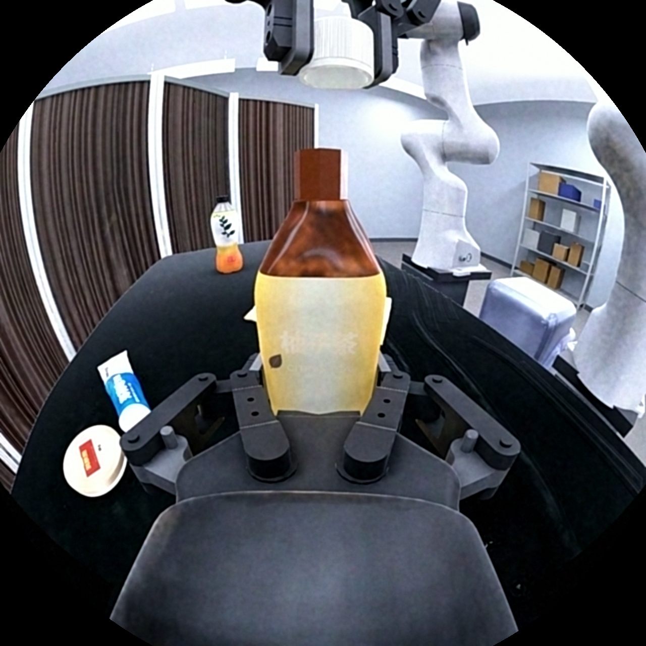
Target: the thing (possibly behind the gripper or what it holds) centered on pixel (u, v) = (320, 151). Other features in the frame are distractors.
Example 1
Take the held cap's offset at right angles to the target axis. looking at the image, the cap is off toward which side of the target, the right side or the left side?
the right side

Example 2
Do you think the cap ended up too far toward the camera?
Yes

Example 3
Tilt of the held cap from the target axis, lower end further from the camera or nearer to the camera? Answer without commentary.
further

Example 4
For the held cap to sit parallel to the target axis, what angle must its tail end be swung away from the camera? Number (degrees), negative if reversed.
2
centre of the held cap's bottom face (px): (336, 78)
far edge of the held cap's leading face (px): (335, 90)
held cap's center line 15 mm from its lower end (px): (336, 50)
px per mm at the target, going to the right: 2.3
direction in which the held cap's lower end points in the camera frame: [-0.02, 0.84, 0.54]
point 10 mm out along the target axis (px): (320, 131)
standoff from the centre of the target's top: 31.6 mm
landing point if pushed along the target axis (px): (336, 147)
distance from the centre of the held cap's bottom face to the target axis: 13.8 mm
